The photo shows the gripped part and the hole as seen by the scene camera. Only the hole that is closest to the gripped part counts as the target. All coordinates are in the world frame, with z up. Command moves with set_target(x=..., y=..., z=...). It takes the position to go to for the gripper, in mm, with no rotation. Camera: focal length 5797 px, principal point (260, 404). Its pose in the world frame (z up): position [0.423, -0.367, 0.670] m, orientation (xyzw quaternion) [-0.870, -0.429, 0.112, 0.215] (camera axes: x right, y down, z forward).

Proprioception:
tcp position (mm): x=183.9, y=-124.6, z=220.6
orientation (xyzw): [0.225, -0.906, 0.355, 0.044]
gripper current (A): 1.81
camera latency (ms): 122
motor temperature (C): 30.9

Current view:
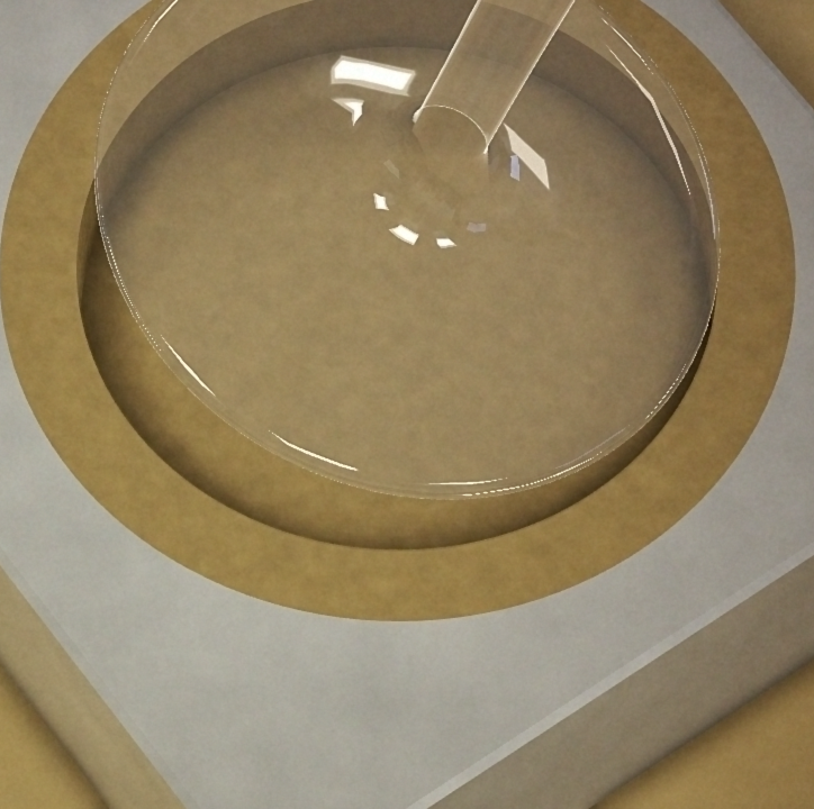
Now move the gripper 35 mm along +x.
set_target(x=218.9, y=-124.6, z=220.6)
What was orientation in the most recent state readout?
[0.225, -0.906, 0.355, 0.044]
